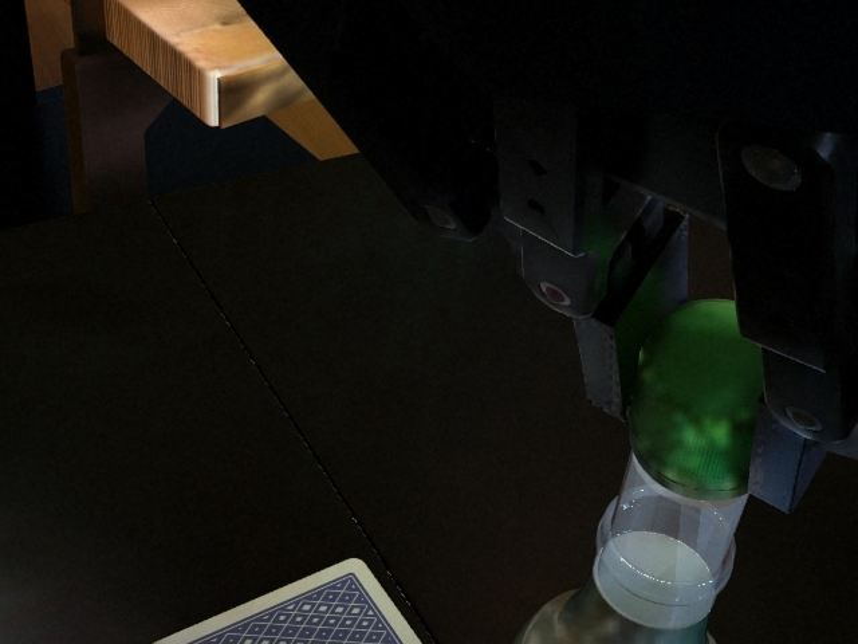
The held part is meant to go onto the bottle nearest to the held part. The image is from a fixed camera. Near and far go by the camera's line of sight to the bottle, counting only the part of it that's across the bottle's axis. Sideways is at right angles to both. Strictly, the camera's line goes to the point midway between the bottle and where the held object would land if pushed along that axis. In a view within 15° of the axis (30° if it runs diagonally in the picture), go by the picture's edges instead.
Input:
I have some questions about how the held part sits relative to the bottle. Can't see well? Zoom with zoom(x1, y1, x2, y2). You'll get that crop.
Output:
zoom(538, 290, 858, 610)
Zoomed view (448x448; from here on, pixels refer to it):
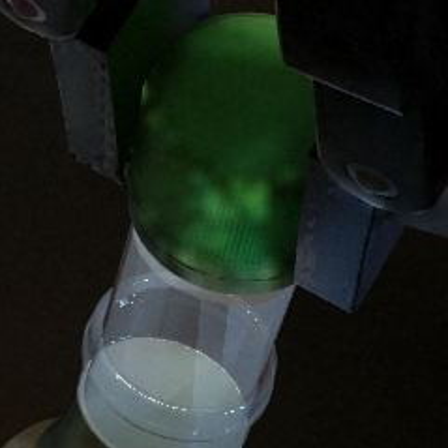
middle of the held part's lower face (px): (232, 206)
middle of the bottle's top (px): (217, 240)
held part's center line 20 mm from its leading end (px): (255, 107)
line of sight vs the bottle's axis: 46.5°
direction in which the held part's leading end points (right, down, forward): [0.04, 0.62, 0.78]
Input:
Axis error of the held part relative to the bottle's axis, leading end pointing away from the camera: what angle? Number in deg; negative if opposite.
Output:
+13.6
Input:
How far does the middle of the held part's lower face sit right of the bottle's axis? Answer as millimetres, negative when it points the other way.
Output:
+0.5
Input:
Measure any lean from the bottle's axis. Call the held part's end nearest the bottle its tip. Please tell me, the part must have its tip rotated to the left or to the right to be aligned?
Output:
To the left.
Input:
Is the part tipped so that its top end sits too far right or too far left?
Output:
left
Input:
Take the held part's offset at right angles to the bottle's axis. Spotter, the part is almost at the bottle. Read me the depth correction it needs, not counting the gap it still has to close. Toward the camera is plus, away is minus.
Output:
+1.2 mm
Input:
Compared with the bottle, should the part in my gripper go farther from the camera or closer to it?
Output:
It should go closer to the camera.
